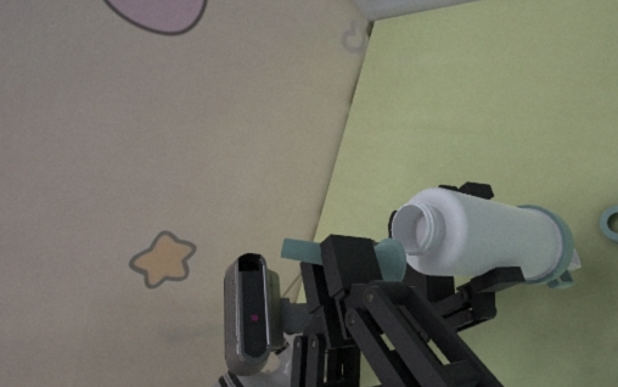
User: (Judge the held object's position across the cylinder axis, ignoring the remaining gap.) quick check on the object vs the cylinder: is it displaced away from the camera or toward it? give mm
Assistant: toward the camera, 6.9 mm
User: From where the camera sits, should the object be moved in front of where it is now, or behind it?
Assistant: behind
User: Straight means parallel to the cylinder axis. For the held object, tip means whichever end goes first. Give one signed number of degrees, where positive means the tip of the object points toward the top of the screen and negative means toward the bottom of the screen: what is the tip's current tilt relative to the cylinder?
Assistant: -4
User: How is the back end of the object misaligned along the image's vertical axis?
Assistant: Tilted up
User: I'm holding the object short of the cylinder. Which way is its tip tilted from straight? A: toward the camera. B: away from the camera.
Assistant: A
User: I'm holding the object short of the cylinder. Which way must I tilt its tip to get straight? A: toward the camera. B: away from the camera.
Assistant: B
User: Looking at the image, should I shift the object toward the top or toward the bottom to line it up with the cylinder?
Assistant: Shift it toward the top of the image.
